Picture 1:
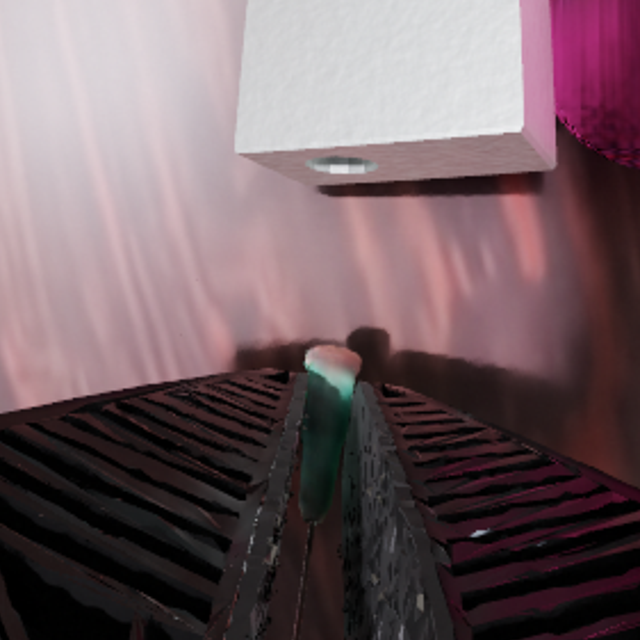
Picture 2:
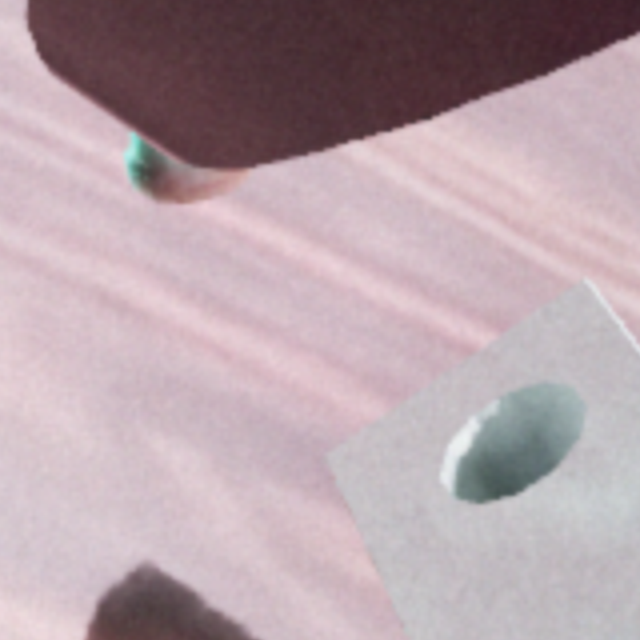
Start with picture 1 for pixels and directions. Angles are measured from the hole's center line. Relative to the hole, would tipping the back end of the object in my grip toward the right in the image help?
Yes
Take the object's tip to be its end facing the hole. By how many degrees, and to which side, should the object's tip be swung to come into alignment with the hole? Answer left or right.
4 degrees, left
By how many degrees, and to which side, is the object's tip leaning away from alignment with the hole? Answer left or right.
4 degrees, right
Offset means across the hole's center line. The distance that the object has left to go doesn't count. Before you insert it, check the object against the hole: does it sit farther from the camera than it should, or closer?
Farther
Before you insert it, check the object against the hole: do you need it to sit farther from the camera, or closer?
Closer
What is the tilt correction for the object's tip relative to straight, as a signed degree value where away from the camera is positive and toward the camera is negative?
-26°
